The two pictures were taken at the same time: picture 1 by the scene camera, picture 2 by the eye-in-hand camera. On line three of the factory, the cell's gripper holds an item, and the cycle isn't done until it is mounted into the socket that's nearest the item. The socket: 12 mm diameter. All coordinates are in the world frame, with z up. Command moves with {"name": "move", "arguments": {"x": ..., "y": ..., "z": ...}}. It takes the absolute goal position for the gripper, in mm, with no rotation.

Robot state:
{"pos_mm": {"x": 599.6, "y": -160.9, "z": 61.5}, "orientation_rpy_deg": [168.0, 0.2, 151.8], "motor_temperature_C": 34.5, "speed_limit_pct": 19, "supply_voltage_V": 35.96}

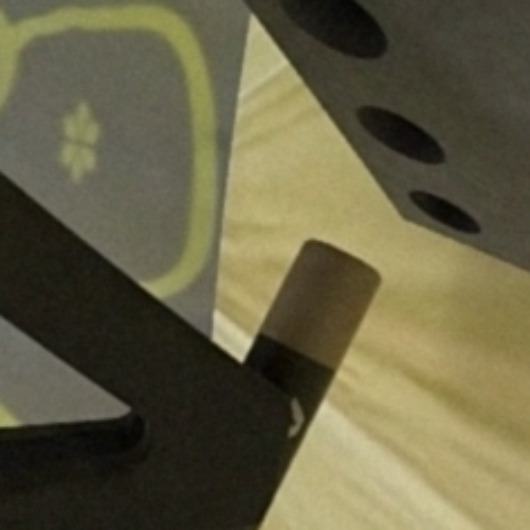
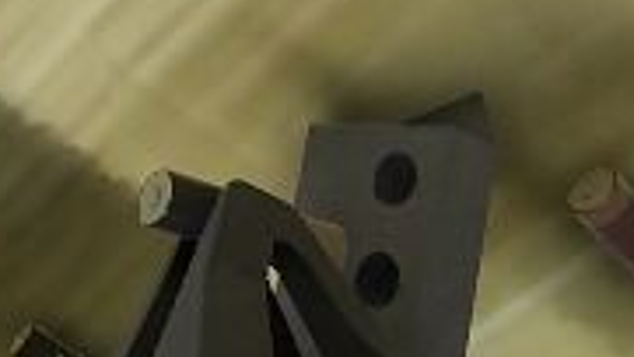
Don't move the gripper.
{"name": "move", "arguments": {"x": 599.6, "y": -160.9, "z": 61.5}}
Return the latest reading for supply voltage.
35.96 V
